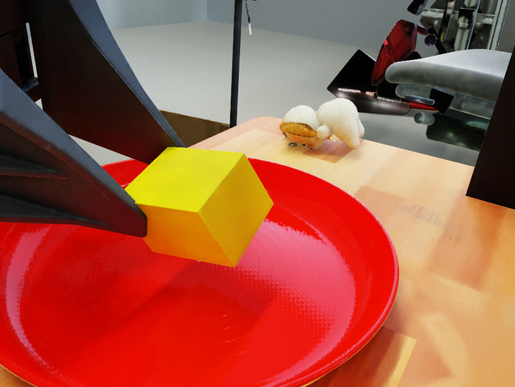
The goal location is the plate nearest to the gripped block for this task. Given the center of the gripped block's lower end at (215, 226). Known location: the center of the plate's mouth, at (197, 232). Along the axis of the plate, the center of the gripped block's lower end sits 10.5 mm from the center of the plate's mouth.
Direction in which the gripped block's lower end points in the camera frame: [0.15, 0.82, 0.56]
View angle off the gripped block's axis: 52 deg
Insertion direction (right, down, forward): [-0.07, 0.90, 0.43]
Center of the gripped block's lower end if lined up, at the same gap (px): (197, 212)
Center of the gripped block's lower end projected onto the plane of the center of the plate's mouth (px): (214, 247)
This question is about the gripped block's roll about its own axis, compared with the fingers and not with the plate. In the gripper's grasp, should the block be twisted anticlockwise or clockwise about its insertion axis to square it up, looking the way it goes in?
Anticlockwise
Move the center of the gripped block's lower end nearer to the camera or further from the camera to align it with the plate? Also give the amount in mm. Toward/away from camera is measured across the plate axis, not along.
Further, 12.0 mm
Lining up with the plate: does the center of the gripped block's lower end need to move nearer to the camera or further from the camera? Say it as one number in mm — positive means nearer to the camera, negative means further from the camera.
-12.0
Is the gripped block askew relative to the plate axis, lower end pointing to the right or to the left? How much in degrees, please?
Right, 14 deg
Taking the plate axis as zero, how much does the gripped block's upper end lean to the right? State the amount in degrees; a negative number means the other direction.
-14
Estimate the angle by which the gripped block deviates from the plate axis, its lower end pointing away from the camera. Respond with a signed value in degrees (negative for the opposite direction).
7
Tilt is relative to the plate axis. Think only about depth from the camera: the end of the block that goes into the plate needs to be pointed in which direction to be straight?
Toward the camera
